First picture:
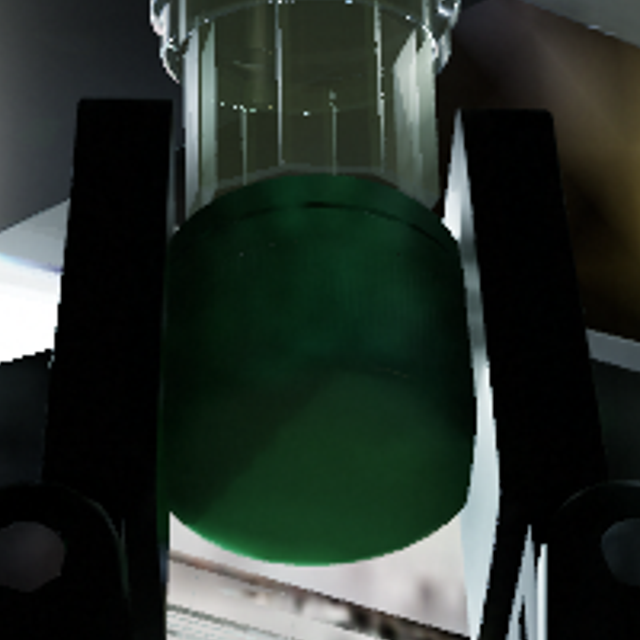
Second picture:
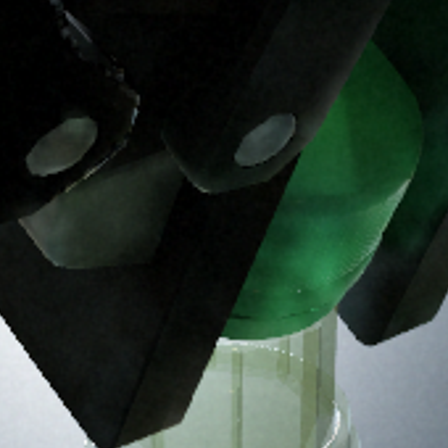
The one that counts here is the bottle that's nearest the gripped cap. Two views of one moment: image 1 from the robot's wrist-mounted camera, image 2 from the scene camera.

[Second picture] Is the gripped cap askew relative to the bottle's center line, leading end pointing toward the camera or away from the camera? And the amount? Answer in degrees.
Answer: 21 degrees away
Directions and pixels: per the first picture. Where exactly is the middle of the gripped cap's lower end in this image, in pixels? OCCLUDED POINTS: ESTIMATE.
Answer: (311, 288)
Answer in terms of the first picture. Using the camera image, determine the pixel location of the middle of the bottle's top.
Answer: (311, 209)
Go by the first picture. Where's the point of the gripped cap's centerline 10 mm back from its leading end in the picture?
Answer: (315, 383)
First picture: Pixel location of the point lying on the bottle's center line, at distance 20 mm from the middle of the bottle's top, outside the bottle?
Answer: (318, 454)
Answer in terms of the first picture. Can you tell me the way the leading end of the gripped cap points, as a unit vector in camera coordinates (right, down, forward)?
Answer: [-0.03, -0.68, 0.73]
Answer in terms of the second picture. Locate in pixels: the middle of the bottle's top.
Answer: (223, 290)
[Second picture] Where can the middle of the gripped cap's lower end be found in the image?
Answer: (220, 225)
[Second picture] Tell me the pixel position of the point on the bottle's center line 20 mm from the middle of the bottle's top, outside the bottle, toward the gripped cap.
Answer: (224, 90)
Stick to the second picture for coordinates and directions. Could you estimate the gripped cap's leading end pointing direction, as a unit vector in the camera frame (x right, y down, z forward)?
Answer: [-0.35, 0.58, 0.73]
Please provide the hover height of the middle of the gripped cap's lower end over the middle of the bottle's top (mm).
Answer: 6.4
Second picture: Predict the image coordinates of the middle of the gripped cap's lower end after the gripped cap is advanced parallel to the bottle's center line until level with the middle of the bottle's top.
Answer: (220, 286)
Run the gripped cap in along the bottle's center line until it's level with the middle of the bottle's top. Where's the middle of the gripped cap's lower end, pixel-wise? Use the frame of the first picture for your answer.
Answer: (309, 212)
